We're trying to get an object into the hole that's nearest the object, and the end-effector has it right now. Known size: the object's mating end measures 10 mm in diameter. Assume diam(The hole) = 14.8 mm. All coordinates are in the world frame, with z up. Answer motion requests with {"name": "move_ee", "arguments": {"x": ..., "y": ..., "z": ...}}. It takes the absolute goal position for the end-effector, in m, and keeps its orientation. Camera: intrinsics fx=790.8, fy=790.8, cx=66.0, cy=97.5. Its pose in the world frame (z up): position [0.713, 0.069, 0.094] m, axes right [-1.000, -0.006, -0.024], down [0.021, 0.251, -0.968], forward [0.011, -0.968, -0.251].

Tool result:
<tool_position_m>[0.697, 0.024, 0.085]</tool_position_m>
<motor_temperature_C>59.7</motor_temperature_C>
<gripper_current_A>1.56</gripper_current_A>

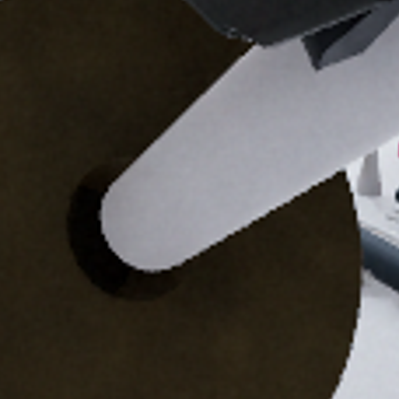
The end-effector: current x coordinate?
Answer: 0.697 m
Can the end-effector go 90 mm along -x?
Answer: {"name": "move_ee", "arguments": {"x": 0.607, "y": 0.024, "z": 0.085}}
